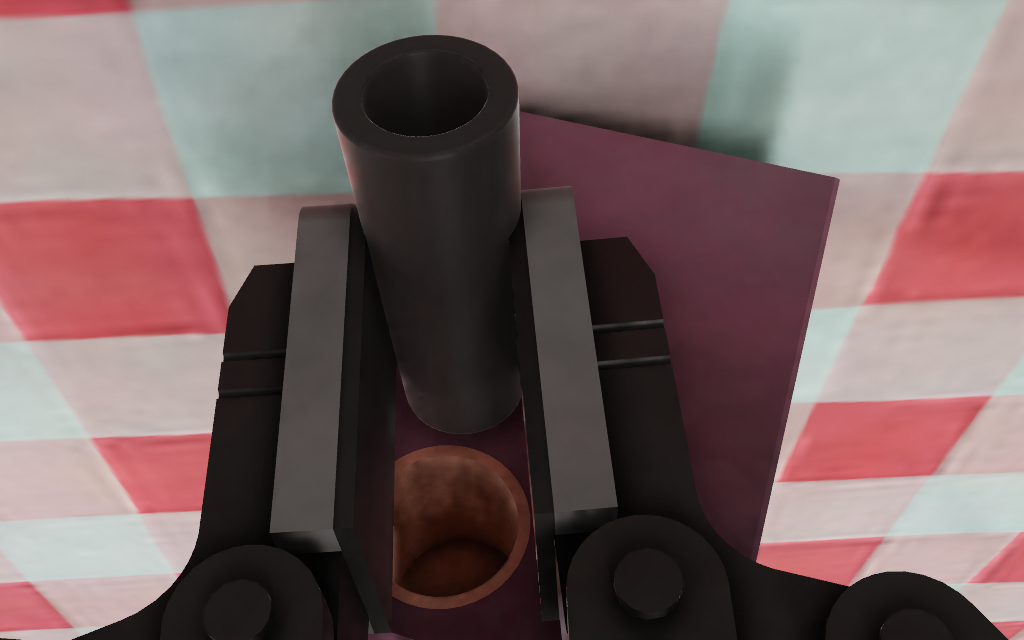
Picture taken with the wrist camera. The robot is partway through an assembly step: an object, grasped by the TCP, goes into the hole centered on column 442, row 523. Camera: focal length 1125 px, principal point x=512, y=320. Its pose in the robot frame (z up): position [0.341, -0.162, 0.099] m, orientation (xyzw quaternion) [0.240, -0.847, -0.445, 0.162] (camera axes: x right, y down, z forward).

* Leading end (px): x=465, y=387
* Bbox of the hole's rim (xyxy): [367, 456, 517, 596]
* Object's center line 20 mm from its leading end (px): x=450, y=276
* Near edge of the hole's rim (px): x=455, y=595
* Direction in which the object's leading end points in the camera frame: [0.05, 0.62, 0.79]
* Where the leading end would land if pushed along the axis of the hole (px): x=470, y=418
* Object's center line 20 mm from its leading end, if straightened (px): x=450, y=289

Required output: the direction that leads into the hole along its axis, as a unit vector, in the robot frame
[-0.59, 0.81, 0.00]

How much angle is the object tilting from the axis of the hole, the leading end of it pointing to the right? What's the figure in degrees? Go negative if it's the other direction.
-1

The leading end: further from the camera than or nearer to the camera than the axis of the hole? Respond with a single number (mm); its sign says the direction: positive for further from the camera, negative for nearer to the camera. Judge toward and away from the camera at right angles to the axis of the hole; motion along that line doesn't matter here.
13

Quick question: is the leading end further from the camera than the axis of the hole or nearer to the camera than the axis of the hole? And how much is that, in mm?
13 mm further

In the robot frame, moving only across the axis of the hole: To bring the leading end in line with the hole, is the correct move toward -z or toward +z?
+z

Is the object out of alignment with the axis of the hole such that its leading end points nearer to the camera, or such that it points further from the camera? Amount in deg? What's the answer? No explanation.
5 deg nearer

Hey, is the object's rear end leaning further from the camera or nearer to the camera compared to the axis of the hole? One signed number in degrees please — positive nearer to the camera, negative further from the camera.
-5
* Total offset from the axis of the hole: 14 mm
